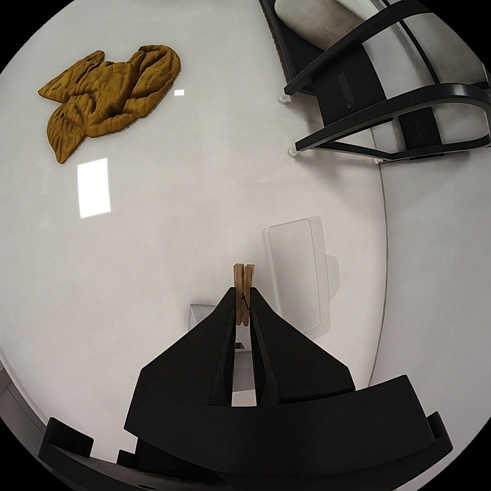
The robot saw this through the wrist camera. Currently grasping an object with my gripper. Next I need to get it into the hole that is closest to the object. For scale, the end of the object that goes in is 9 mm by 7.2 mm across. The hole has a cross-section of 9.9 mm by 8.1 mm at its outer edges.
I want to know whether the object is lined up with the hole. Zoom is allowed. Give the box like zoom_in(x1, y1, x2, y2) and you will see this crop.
zoom_in(200, 260, 300, 360)
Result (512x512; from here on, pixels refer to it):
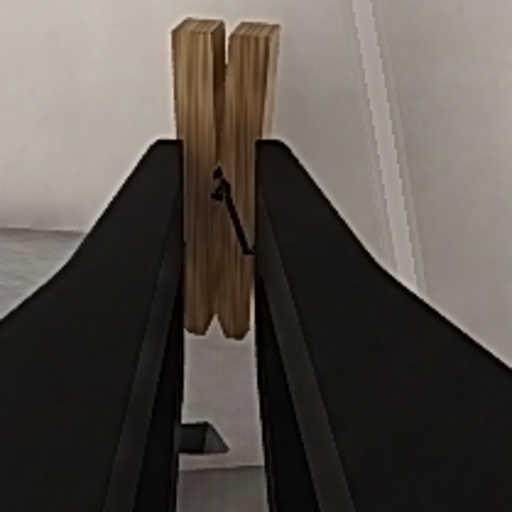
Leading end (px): [220, 324]
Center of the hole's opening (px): [184, 439]
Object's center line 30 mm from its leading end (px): [226, 85]
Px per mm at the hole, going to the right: 8.0
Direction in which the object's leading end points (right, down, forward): [-0.02, 0.99, 0.14]
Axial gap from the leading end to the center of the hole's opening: 17.4 mm

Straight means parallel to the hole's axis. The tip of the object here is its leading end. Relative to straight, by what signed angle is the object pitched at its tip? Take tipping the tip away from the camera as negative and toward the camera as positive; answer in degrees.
-7°

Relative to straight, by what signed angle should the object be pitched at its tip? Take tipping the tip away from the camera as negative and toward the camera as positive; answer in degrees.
+7°

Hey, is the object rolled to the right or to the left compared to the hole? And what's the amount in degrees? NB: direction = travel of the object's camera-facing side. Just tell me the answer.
Left, 33°

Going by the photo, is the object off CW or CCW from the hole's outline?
It's off 33° CW.

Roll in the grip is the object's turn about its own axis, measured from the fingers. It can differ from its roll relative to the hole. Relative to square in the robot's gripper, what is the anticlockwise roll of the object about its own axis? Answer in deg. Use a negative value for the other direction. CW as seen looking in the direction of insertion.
-13

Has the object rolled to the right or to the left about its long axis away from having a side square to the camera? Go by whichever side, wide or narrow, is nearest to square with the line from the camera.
Left

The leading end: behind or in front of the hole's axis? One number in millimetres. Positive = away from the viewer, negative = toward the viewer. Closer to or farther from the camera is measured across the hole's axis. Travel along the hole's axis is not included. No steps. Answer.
-1.6

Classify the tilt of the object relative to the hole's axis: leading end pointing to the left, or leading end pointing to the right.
Right

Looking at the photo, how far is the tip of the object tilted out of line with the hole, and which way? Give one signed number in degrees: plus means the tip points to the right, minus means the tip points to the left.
7°
